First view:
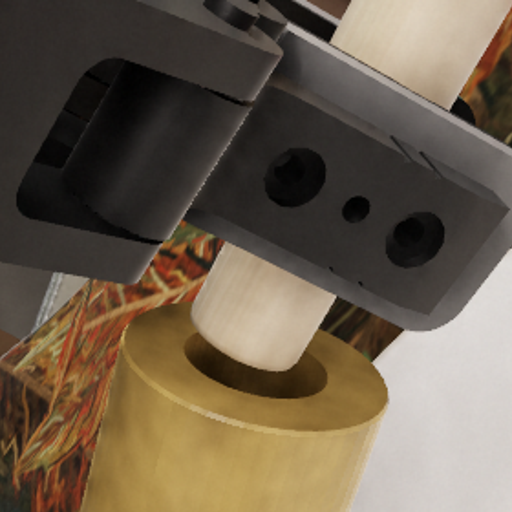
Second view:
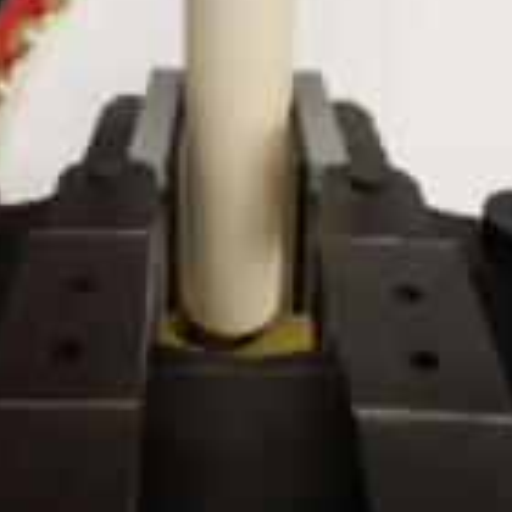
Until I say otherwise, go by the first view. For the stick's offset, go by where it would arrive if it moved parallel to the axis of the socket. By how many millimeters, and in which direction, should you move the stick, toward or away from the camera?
3.1 mm away from the camera
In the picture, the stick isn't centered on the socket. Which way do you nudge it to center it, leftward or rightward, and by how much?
Rightward, 2.7 mm
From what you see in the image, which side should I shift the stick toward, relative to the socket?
The right
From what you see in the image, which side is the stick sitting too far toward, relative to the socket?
The left
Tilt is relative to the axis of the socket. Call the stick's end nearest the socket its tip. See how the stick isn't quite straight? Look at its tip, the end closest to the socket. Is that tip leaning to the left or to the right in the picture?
Left
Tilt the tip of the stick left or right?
Right
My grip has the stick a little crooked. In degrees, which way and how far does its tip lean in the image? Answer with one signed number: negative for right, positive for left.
13°
